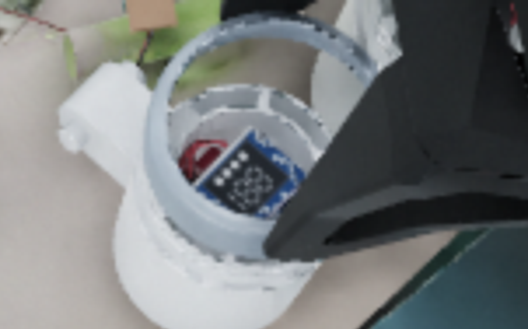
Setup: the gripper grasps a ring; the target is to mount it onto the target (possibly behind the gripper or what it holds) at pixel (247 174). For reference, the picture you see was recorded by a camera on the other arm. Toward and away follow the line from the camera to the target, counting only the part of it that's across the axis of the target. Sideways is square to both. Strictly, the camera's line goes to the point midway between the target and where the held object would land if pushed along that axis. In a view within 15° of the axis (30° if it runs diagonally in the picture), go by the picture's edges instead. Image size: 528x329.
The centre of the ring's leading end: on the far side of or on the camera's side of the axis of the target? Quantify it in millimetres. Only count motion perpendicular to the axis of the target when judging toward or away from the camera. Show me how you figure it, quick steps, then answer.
Lower end at [264, 143], target at [247, 174]
Gap along the axis ≈ 15.3 mm
Pushed straight on, it lands at [248, 174]
Its miss has a component of 1.2 px away from the camera
Scale that way ≈ 3.58 px/mm
Offset = 1.2 / 3.58 = 0.3 mm
Answer: 0.3 mm to the far side
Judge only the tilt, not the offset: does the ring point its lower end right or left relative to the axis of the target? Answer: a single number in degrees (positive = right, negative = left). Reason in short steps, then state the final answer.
Lower end at [264, 143]
10 mm back along its center line: [270, 121]
If it were straight, that would be at [275, 121]
The difference has a component of 4.1 px left
At about 4.21 px/mm, that's 4.1 / 4.21 = 1.0 mm
Its back end leans asin(1.0 / 10) = 6° that way, so its lower end points right
Answer: 6
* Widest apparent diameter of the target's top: 198 px
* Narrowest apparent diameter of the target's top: 184 px
